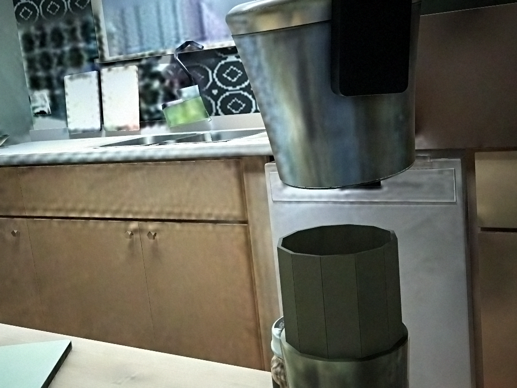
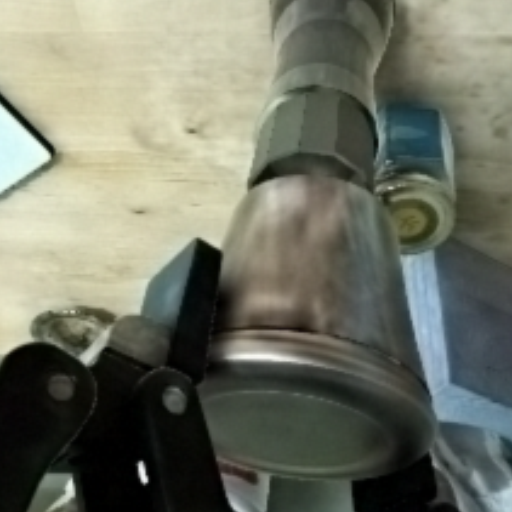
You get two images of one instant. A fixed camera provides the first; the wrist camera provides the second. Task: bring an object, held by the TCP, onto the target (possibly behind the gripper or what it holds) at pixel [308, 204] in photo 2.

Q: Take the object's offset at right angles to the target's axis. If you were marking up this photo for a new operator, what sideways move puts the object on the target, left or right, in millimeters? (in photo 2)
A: Left, 2 mm
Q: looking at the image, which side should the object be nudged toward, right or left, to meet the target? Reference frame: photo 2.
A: left
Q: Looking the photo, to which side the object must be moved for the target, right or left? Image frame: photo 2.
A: Left
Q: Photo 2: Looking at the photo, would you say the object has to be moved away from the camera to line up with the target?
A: Yes
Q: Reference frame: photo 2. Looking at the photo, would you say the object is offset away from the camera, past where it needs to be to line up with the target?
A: No
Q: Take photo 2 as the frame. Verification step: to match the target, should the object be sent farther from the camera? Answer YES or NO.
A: YES
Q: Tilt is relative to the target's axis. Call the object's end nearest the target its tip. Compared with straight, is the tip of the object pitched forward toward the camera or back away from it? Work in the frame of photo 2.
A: The tip is pitched forward toward the camera.
